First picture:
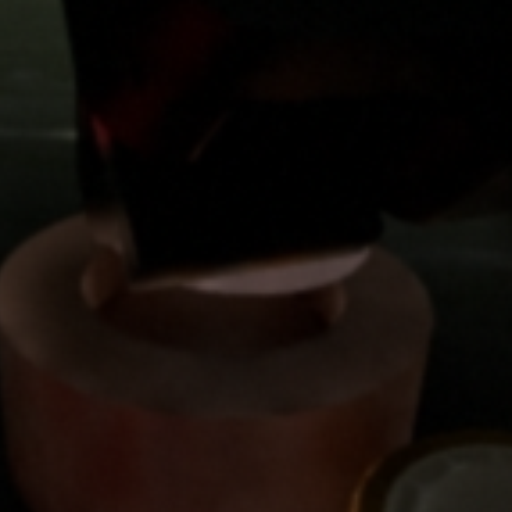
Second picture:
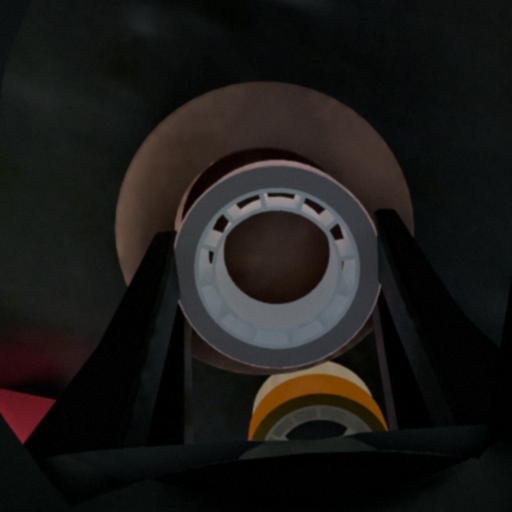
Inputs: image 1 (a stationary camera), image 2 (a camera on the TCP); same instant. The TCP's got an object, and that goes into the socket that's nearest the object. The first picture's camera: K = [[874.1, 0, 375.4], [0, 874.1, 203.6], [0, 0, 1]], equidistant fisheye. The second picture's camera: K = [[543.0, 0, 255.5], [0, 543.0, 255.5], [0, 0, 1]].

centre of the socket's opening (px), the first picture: [214, 283]
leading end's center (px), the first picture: [239, 233]
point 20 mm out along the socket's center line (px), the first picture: [220, 175]
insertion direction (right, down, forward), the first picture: [-0.13, 0.92, 0.37]
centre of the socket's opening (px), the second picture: [263, 237]
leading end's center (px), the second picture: [276, 253]
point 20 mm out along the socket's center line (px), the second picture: [261, 255]
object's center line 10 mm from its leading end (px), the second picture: [276, 263]
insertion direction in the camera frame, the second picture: [0.03, -0.23, 0.97]
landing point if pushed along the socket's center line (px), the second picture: [276, 244]
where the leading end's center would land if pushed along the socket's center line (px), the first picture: [235, 285]
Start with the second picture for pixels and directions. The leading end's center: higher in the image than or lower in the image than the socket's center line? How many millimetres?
lower, 1.8 mm
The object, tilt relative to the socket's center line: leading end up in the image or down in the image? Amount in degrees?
down, 1°
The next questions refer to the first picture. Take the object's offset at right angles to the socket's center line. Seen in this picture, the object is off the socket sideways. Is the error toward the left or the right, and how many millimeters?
Toward the right, 3.8 mm
